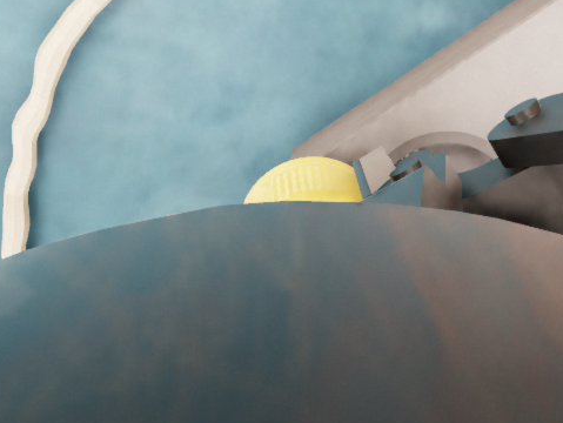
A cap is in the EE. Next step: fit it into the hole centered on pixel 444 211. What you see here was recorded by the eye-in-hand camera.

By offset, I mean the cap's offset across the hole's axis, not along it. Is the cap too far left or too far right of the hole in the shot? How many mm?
Left, 27.3 mm
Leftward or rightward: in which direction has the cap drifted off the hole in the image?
Leftward
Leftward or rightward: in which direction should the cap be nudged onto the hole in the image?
Rightward
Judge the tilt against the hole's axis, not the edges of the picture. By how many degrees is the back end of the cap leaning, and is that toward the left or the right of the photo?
3°, toward the right.
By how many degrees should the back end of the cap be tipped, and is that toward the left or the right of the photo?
3°, toward the left.
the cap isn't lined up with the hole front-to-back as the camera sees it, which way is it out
forward, toward the camera
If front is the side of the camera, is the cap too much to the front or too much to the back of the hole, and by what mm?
Too much to the front, 6.1 mm.
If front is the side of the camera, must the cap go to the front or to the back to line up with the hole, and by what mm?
To the back, 6.1 mm.
